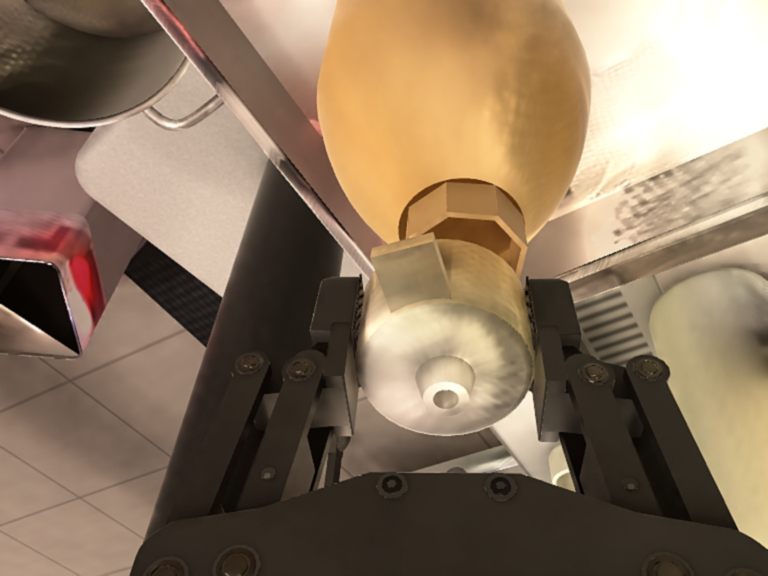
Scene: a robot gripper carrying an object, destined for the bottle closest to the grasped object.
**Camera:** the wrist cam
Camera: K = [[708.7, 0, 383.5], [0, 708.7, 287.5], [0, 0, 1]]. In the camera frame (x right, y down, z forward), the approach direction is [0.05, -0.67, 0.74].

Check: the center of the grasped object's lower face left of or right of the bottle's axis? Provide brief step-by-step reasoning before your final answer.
Leading end at (443, 306), bottle at (464, 261)
Gap along the axis ≈ 18.1 mm
Pushed straight on, it lands at (442, 256)
Its miss has a component of 21.6 px left
Scale that way ≈ 4.06 px/mm
Offset = 21.6 / 4.06 = 5.3 mm
Answer: Left

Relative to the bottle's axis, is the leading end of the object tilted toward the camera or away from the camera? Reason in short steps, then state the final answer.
If it were straight, the object would be seen about 44° from end-on
It's seen about 36° from end-on
Its rear end leans 44 - 36 = 8° toward the camera, so its leading end points away from the camera
Answer: Away

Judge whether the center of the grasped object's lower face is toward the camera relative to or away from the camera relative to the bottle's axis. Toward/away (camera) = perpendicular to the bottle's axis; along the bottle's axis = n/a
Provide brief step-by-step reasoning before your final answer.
Leading end at (443, 306), bottle at (464, 261)
Gap along the axis ≈ 18.1 mm
Pushed straight on, it lands at (442, 256)
Its miss has a component of 6.2 px toward the camera
Scale that way ≈ 3.1 px/mm
Offset = 6.2 / 3.1 = 2.0 mm
Answer: Toward

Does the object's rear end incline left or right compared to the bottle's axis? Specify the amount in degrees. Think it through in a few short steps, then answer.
Leading end at (443, 306)
30 mm back along its center line: (446, 397)
If it were straight, that would be at (444, 411)
The difference has a component of 2.5 px right
At about 5.14 px/mm, that's 2.5 / 5.14 = 0.5 mm
Its rear end leans asin(0.5 / 30) = 1° that way, so its leading end points left
Answer: Right, 1°

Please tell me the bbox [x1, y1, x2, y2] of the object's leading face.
[362, 236, 525, 368]

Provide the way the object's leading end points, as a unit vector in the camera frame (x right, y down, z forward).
[0.05, -0.57, 0.82]

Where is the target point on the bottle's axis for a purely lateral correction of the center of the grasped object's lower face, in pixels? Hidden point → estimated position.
(466, 312)
